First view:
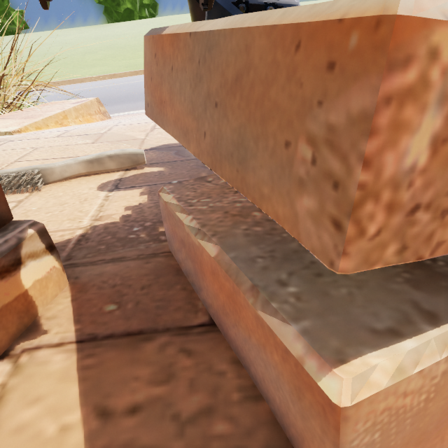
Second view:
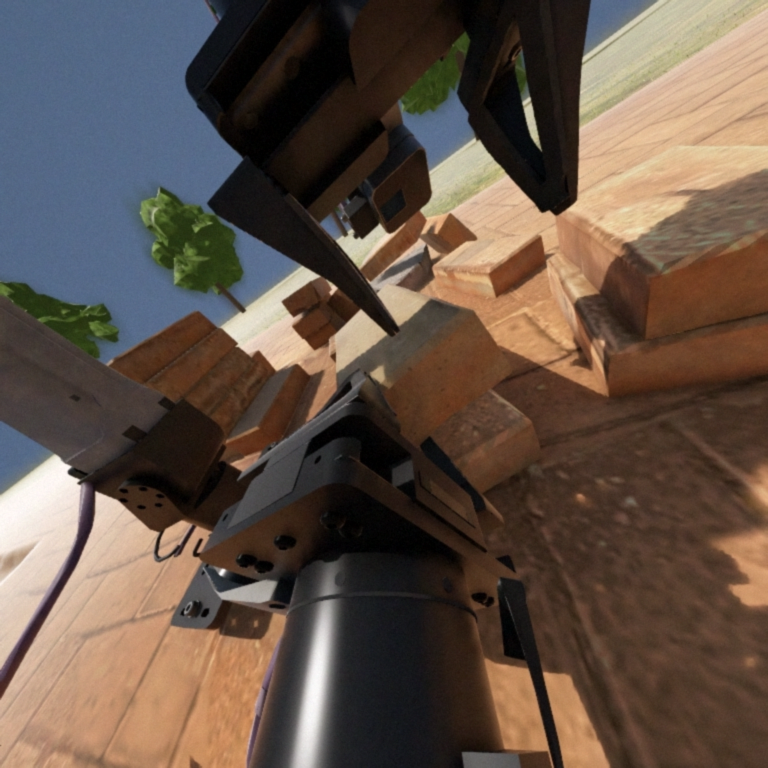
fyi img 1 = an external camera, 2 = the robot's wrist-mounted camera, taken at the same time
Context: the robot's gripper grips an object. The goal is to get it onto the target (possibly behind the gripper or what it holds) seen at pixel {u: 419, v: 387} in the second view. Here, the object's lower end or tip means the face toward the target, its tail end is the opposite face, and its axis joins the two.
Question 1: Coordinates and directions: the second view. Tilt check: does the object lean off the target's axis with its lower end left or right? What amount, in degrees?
right, 9°
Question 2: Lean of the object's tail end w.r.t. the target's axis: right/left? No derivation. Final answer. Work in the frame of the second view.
left
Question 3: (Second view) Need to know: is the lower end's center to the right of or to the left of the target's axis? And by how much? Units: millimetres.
right, 0.6 mm
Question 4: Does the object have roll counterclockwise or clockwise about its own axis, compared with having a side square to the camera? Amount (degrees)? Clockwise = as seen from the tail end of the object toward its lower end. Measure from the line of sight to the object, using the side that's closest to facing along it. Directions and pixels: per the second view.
clockwise, 3°
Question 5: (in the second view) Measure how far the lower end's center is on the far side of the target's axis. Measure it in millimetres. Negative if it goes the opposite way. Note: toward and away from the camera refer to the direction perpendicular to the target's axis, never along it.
0.6
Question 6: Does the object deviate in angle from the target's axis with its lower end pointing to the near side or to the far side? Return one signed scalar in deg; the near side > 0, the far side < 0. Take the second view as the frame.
3
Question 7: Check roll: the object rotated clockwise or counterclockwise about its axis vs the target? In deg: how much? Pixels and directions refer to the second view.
clockwise, 1°
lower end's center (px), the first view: [288, 150]
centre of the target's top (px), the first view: [291, 214]
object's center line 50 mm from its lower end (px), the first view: [305, 31]
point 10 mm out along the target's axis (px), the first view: [290, 196]
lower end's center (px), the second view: [405, 364]
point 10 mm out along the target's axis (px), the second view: [415, 381]
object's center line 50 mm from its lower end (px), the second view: [371, 327]
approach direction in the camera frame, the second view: [0.51, 0.68, 0.53]
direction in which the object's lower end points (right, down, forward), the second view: [0.65, 0.61, 0.45]
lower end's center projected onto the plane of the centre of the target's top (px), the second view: [420, 386]
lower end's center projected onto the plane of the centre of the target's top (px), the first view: [290, 214]
